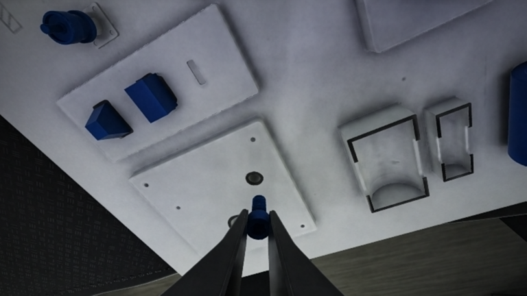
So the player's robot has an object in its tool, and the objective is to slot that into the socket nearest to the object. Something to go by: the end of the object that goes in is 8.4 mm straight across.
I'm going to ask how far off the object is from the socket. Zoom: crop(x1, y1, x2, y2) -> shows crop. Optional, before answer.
crop(200, 150, 300, 250)
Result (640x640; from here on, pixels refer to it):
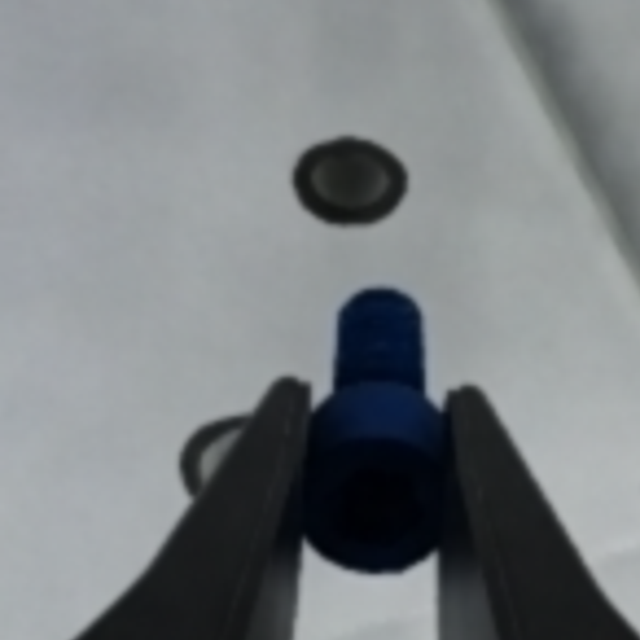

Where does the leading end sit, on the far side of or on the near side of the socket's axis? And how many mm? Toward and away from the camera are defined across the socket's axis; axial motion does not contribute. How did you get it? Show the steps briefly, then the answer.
Leading end at [380, 322], socket at [349, 183]
Gap along the axis ≈ 25.8 mm
Pushed straight in, it lands at [389, 162]
Its miss has a component of 23.6 px to the near side
Scale that way ≈ 7.08 px/mm
Offset = 23.6 / 7.08 = 3.3 mm
So: near side, 3.3 mm

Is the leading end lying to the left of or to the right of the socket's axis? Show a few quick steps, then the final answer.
Leading end at [380, 322], socket at [349, 183]
Gap along the axis ≈ 25.8 mm
Pushed straight in, it lands at [389, 162]
Its miss has a component of 37.6 px right
Scale that way ≈ 8.82 px/mm
Offset = 37.6 / 8.82 = 4.3 mm
So: right

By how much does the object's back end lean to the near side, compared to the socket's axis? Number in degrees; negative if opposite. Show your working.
If it were straight, the object would be seen about 43° from end-on
It's seen about 30° from end-on
Its back end leans 43 - 30 = 13° to the near side, so its leading end points to the far side
So: 13
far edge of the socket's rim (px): [347, 213]
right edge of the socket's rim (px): [388, 185]
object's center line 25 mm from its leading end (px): [373, 484]
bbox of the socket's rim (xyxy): [310, 151, 388, 213]
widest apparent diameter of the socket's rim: 78 px
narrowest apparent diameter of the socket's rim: 62 px
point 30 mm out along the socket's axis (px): [331, 376]
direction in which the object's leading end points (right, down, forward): [0.00, -0.29, 0.96]
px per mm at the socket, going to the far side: 7.0
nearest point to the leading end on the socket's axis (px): [334, 344]
